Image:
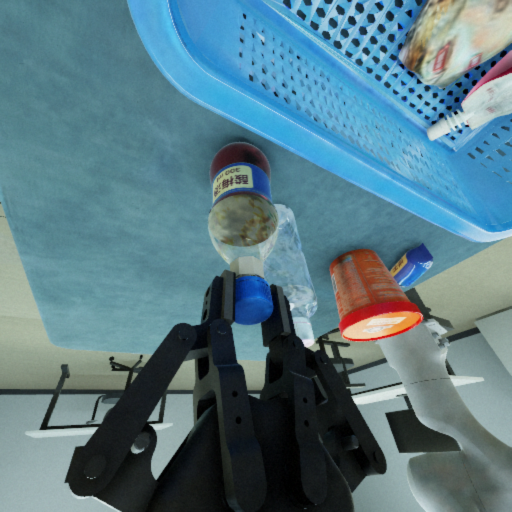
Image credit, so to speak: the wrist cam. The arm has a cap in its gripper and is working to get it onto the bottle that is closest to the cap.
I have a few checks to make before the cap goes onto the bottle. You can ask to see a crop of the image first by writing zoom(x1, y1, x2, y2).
zoom(180, 250, 280, 350)
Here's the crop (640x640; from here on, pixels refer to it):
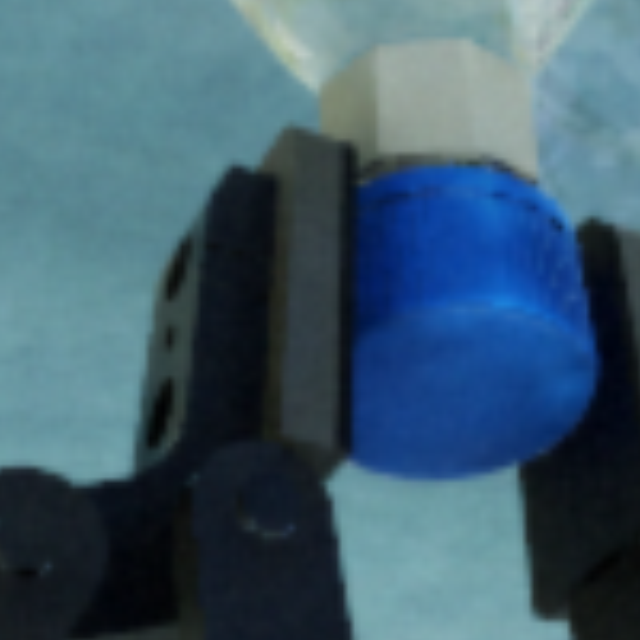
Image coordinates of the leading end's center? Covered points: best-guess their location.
(436, 264)
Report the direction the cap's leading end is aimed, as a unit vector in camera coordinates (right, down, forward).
[-0.11, -0.64, 0.76]
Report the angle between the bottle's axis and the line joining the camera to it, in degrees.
58°
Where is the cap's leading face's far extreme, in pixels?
(443, 353)
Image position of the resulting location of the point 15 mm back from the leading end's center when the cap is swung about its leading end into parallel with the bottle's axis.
(444, 393)
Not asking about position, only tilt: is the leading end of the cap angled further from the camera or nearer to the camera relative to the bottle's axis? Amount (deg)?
Further, 11°
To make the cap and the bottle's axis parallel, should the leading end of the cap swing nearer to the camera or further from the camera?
Nearer
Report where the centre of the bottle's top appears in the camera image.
(432, 212)
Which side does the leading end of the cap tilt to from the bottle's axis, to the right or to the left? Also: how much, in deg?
Left, 2°
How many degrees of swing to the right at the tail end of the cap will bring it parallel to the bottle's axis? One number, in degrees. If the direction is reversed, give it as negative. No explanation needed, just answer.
-2
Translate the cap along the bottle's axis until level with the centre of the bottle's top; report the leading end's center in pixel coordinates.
(433, 222)
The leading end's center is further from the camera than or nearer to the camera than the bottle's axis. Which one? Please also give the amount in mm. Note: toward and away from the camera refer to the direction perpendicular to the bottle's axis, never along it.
Further, 2 mm
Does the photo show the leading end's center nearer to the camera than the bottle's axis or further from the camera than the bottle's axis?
Further
